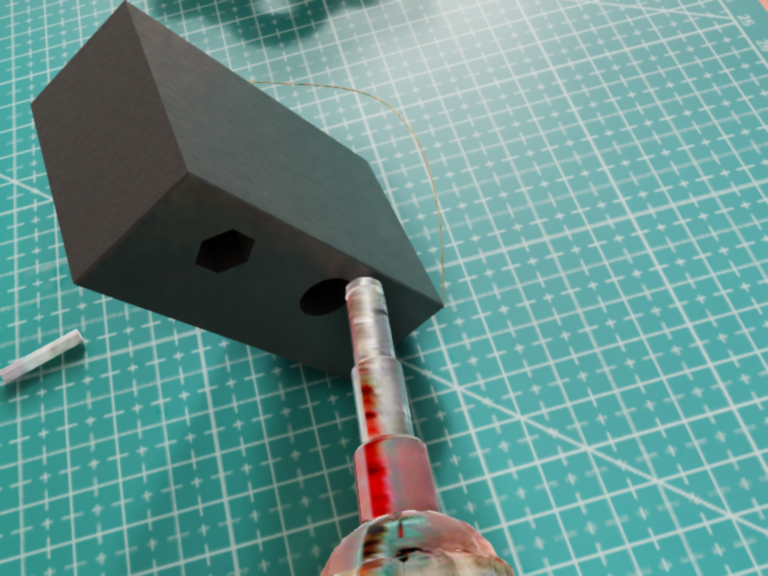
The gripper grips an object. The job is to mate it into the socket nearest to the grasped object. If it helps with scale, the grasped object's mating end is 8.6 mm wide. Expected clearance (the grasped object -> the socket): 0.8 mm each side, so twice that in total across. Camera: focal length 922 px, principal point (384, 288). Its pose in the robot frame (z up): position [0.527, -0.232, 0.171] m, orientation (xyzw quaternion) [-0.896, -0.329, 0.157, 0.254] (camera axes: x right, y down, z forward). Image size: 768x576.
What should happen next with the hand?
Swing the object's back end 13° to the right, pivoting on its leading end. Shift the object 6.8 mm to the left. Then slide it straight in.

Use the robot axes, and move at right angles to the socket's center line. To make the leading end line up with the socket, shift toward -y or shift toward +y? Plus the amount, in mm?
-y, 6.0 mm

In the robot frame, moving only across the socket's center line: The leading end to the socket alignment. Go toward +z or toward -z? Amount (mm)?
-z, 1.2 mm

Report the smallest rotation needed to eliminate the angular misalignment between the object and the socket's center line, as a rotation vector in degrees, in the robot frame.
[0, 0, 13]

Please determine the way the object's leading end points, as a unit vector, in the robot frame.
[-0.77, 0.63, 0.00]

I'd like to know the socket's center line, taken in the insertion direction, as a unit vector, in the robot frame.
[-0.90, 0.44, 0.00]
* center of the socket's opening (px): (326, 297)
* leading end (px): (362, 285)
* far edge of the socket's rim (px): (333, 311)
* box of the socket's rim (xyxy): [299, 278, 353, 315]
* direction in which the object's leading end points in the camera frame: [-0.14, -0.81, 0.57]
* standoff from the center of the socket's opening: 1.3 mm
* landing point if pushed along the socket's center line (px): (360, 280)
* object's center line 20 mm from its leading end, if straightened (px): (405, 375)
